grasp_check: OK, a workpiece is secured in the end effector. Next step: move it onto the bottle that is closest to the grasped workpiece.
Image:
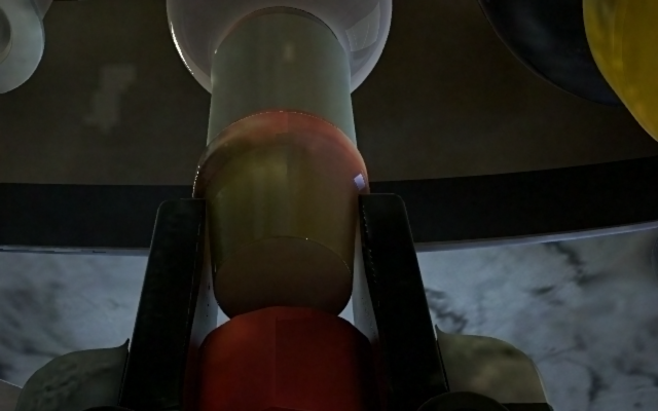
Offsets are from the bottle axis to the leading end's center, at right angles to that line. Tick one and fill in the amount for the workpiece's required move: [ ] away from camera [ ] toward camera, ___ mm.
Toward camera, 7 mm
